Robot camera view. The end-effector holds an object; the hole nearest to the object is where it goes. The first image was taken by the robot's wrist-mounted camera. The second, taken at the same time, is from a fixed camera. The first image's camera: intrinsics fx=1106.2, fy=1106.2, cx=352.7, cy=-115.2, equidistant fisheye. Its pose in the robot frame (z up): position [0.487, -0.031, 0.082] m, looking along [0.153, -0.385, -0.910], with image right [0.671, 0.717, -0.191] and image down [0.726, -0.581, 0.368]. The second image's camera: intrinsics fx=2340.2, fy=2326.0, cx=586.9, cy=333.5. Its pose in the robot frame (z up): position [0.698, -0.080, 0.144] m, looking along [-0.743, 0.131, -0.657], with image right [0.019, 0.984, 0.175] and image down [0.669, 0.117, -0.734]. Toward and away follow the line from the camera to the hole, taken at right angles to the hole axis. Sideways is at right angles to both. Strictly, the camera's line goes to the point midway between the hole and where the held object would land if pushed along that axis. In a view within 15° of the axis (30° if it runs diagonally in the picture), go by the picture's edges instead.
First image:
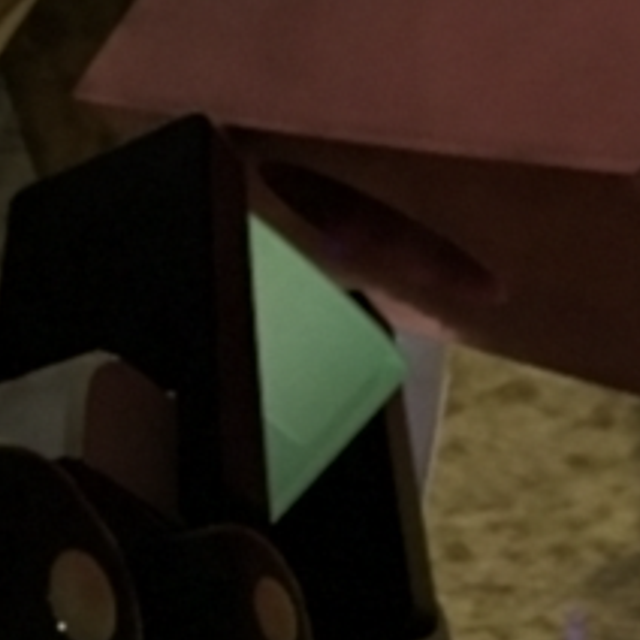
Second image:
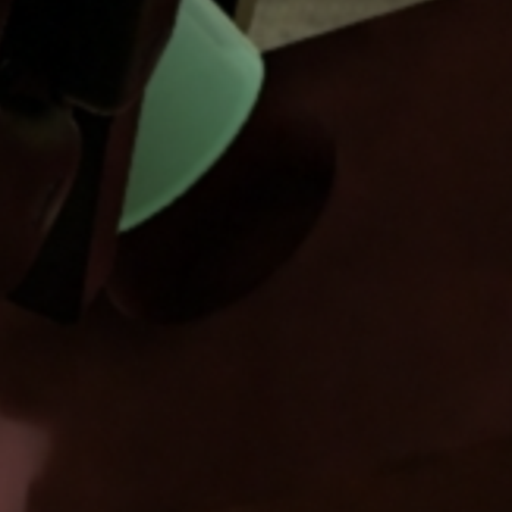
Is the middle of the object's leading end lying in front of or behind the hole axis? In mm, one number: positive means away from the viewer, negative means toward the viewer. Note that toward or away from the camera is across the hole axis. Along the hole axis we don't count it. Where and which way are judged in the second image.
3.3
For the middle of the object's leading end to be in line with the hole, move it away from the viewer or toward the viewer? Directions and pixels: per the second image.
toward
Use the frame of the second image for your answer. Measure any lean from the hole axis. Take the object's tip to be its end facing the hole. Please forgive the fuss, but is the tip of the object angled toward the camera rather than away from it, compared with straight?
Yes
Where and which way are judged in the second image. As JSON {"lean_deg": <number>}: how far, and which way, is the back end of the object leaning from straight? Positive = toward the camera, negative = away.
{"lean_deg": -13}
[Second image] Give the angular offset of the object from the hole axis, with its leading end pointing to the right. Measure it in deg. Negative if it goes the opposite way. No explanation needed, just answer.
0
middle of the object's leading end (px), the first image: (311, 282)
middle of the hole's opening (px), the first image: (379, 236)
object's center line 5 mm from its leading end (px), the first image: (274, 321)
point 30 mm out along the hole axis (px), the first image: (216, 513)
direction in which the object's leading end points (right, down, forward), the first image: [0.66, -0.65, 0.38]
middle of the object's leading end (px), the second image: (163, 142)
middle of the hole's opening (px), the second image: (216, 206)
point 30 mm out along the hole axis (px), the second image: (12, 2)
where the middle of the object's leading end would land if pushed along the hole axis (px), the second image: (207, 186)
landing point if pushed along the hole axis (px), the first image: (348, 218)
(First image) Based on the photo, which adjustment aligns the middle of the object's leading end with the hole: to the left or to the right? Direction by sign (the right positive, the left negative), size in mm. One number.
3.3
